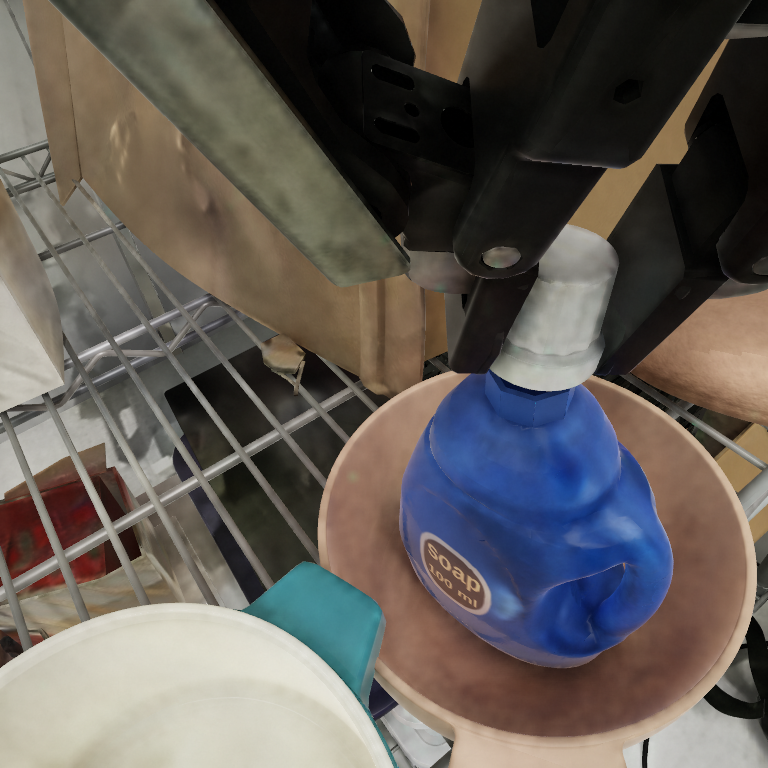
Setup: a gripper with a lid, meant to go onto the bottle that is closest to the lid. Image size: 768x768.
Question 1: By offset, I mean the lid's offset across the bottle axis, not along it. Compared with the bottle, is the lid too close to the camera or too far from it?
Too close

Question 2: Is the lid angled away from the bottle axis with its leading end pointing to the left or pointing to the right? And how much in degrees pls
Left, 4.9°

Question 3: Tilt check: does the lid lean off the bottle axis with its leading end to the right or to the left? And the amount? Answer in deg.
Left, 4.9°

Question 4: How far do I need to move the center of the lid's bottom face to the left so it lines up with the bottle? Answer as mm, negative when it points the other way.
0.5

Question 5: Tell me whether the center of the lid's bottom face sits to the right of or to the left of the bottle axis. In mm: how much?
Right, 0.5 mm

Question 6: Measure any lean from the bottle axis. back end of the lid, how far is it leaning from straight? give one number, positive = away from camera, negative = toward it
+2.9°

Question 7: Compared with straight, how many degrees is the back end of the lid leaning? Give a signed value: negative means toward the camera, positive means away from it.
+2.9°

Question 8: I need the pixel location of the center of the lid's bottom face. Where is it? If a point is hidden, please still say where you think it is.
[537, 348]

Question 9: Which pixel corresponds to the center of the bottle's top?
[532, 367]

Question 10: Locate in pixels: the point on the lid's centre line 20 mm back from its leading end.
[558, 265]

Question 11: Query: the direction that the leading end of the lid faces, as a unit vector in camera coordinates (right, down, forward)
[-0.02, 0.71, 0.71]

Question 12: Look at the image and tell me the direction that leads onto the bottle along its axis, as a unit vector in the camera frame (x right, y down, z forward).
[0.08, 0.68, 0.72]

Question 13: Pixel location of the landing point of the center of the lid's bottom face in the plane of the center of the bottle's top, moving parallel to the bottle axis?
[532, 380]

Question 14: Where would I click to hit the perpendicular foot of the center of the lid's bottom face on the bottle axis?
[536, 336]
